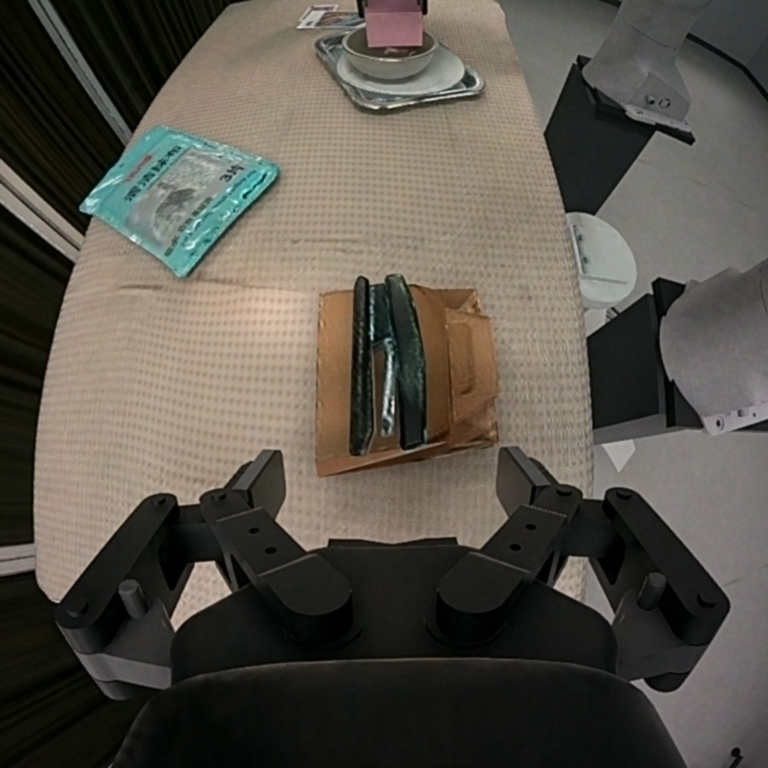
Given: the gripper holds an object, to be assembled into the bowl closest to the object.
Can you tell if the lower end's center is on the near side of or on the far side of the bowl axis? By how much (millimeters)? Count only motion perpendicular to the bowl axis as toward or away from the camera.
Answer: Hard to tell from this view: probably between 11 mm to the near side and 4 mm to the far side. I'd look again from closer, or from another side.
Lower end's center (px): (394, 36)
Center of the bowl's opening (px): (390, 39)
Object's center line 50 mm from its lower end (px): (392, 7)
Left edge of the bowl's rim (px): (345, 40)
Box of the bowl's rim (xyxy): [345, 24, 433, 58]
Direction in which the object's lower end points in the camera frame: [0.06, 0.21, 0.98]
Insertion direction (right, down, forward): [0.01, 0.22, 0.98]
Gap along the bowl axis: 6 mm
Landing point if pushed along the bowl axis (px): (394, 39)
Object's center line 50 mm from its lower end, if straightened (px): (394, 7)
